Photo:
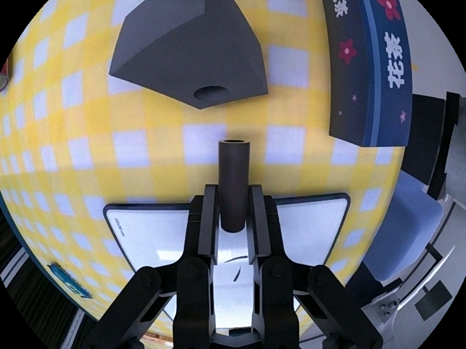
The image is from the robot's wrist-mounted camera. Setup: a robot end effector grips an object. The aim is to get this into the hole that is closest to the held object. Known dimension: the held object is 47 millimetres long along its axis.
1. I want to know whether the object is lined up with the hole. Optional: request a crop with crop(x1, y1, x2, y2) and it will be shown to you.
crop(90, 60, 340, 310)
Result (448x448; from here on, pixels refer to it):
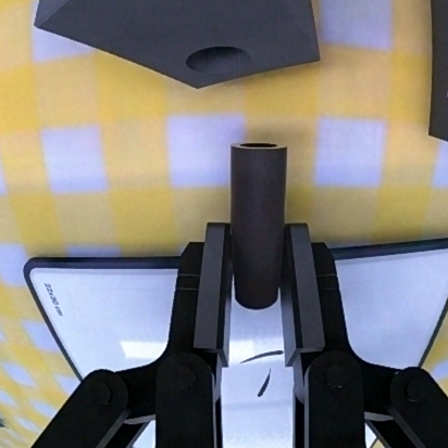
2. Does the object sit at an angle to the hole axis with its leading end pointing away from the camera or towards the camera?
Towards
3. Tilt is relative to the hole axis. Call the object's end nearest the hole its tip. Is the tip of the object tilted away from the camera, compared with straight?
No
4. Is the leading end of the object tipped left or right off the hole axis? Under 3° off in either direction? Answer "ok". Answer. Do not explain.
Right
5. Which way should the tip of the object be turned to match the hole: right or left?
Left
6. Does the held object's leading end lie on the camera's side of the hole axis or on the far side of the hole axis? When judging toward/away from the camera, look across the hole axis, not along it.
Far side
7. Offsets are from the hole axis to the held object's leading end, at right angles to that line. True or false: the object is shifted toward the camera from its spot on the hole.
False
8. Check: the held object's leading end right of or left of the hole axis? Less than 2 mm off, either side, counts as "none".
Right
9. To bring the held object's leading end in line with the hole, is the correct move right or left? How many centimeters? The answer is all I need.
Left, 0.91 cm
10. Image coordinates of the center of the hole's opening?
(218, 60)
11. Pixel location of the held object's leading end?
(258, 143)
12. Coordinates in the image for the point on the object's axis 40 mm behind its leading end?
(256, 278)
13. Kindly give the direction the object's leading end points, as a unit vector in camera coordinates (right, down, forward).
[0.01, -0.96, -0.27]
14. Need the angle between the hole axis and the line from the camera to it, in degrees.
64.8°
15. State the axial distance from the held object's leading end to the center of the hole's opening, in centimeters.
2.08 cm
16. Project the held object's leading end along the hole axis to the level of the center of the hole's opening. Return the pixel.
(253, 71)
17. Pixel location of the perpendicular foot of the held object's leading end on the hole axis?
(222, 140)
